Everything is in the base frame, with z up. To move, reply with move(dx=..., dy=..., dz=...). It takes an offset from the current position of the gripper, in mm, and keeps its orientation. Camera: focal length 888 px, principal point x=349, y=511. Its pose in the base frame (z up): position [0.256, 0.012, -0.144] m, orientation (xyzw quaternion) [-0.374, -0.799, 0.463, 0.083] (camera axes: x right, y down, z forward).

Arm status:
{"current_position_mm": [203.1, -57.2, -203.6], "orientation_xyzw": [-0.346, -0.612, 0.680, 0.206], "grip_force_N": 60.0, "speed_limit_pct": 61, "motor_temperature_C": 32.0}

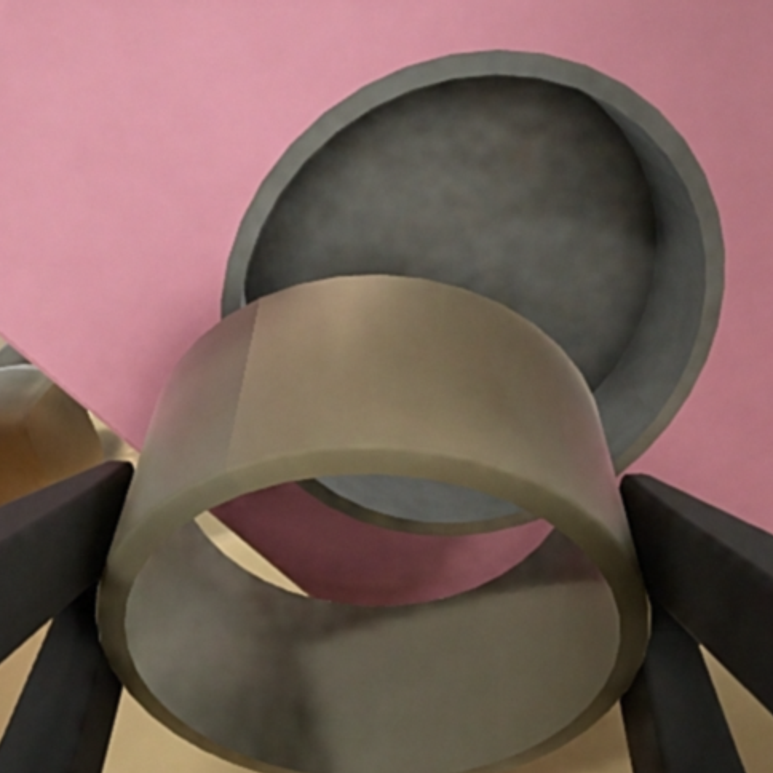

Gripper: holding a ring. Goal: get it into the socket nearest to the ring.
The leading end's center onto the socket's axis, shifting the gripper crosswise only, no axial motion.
move(dx=-12.4, dy=10.2, dz=11.9)
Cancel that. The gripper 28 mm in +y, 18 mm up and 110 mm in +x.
move(dx=110.0, dy=28.0, dz=18.0)
